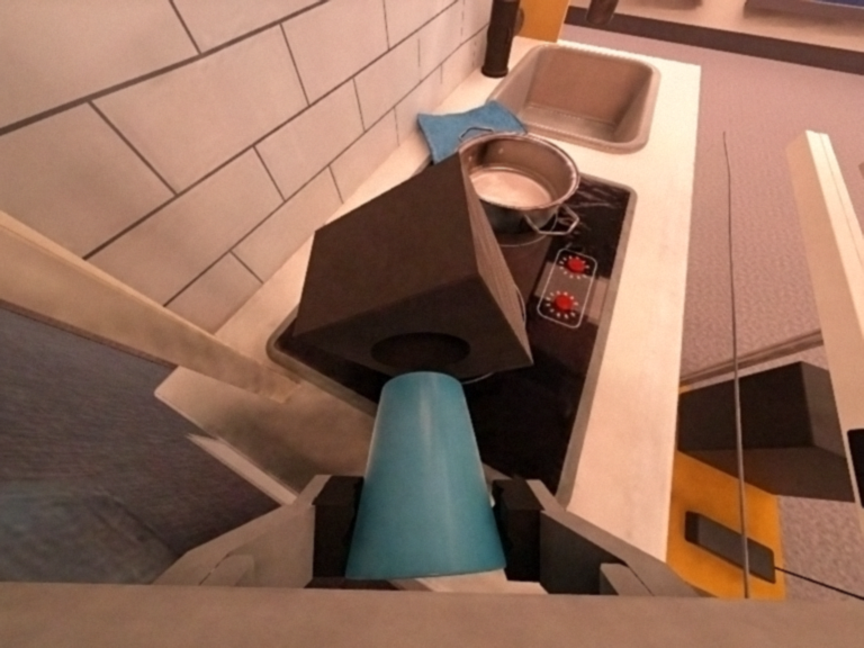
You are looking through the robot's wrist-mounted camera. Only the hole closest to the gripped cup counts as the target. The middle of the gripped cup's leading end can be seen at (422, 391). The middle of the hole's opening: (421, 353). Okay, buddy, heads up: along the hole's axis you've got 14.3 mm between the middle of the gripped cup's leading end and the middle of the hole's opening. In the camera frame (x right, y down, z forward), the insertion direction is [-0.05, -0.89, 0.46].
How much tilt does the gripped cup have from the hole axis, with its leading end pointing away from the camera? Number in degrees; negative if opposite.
+13
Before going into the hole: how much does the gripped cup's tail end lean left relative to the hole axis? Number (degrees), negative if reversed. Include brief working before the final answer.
Leading end at (422, 391)
50 mm back along its center line: (426, 560)
If it were straight, that would be at (427, 553)
The difference has a component of 1.1 px left
At about 3.43 px/mm, that's 1.1 / 3.43 = 0.3 mm
Its tail end leans asin(0.3 / 50) = 0° that way
So: 0
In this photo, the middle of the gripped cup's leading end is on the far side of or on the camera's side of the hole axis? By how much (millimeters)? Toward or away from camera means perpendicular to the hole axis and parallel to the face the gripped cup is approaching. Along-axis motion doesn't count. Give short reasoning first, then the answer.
Leading end at (422, 391), hole at (421, 353)
Gap along the axis ≈ 14.3 mm
Pushed straight in, it lands at (421, 357)
Its miss has a component of 3.9 px away from the camera
Scale that way ≈ 0.85 px/mm
Offset = 3.9 / 0.85 = 4.6 mm
So: far side, 4.6 mm
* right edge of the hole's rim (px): (470, 352)
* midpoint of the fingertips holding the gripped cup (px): (427, 497)
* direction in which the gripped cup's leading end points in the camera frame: [-0.05, -0.76, 0.65]
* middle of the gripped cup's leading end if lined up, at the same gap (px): (422, 388)
